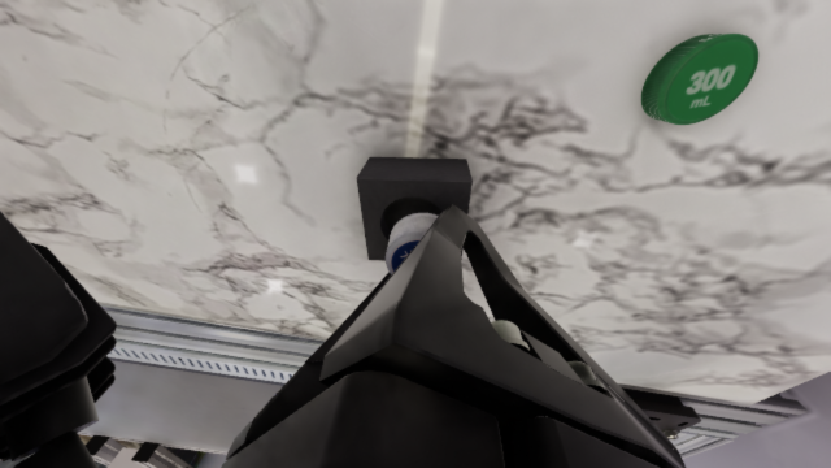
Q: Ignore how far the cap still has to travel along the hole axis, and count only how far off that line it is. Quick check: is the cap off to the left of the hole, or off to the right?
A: It's off to the right.
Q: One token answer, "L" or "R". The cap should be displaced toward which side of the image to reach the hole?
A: L
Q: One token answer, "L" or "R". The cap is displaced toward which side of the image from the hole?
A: R
